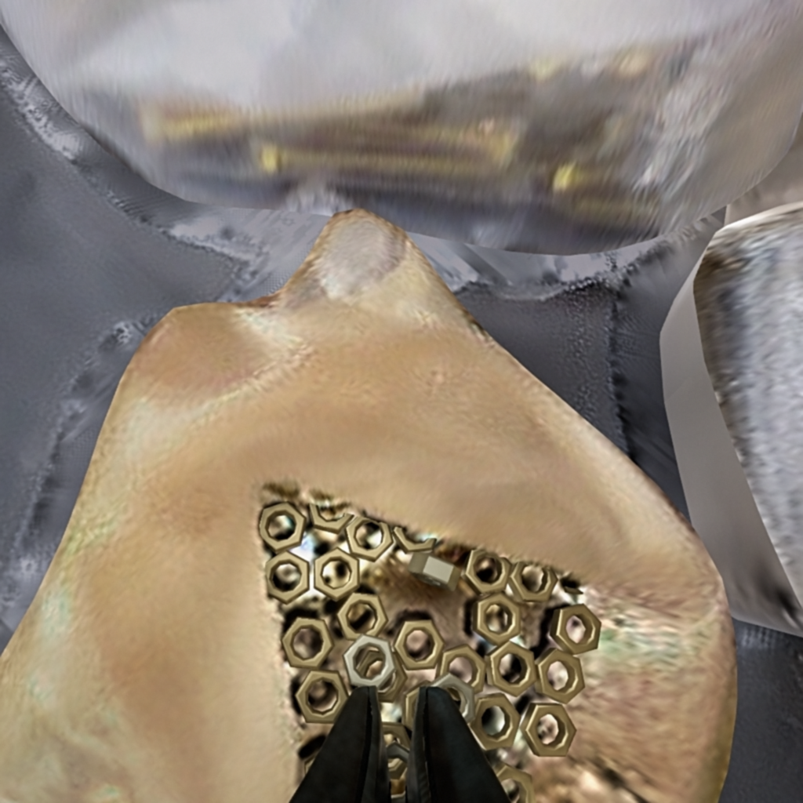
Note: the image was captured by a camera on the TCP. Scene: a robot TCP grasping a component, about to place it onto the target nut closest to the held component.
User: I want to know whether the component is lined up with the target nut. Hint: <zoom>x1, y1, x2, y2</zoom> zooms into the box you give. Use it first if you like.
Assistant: <zoom>340, 683, 460, 803</zoom>
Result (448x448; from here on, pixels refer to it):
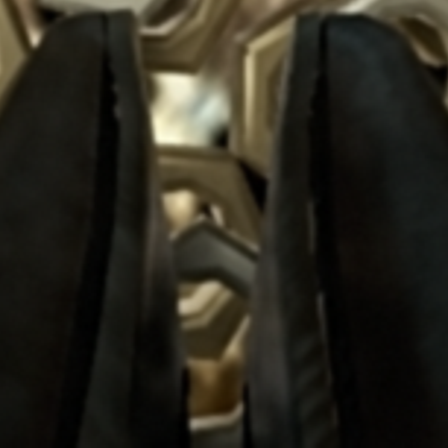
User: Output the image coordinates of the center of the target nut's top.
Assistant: (177, 255)
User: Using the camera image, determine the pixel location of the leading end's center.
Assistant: (204, 346)
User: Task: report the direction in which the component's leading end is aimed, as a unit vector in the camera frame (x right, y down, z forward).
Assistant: [0.00, 0.43, 0.91]
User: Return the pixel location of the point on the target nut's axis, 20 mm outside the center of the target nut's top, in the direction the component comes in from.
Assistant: (243, 342)
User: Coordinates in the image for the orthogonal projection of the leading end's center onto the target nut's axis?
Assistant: (207, 295)
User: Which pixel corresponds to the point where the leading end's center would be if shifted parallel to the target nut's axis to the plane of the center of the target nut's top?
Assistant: (174, 301)
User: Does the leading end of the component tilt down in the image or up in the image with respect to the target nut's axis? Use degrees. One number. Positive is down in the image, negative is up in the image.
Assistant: 5
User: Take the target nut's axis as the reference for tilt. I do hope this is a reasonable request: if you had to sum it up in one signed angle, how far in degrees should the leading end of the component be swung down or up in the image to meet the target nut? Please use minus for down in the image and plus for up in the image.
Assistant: +5°
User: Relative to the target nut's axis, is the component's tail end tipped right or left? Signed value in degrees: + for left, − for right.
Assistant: 8
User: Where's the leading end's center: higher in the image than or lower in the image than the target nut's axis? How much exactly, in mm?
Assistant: lower, 1.8 mm
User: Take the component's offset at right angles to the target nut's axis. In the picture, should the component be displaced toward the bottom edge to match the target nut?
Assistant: No
